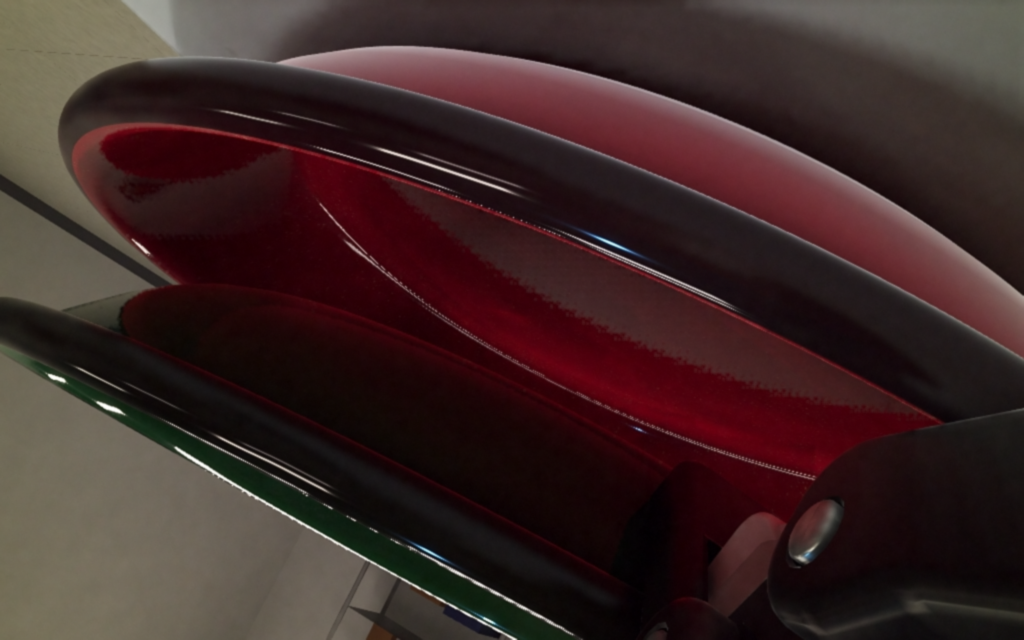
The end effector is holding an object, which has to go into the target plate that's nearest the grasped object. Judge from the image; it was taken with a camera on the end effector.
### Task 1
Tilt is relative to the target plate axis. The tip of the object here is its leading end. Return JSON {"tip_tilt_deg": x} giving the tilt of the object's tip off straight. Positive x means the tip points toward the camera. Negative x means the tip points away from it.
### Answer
{"tip_tilt_deg": -5}

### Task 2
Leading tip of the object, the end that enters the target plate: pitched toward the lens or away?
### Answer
Away

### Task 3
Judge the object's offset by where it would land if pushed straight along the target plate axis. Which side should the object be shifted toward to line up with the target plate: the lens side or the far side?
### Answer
the lens side

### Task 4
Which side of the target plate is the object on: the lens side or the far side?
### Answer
the far side

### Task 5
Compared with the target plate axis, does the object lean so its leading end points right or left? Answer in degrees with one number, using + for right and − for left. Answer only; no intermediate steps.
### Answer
1
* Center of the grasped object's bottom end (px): x=508, y=474
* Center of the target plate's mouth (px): x=570, y=451
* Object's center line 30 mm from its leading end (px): x=451, y=588
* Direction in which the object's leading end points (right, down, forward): [0.45, -0.83, 0.34]
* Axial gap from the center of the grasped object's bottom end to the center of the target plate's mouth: 10 mm
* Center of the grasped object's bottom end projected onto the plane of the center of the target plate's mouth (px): x=526, y=437
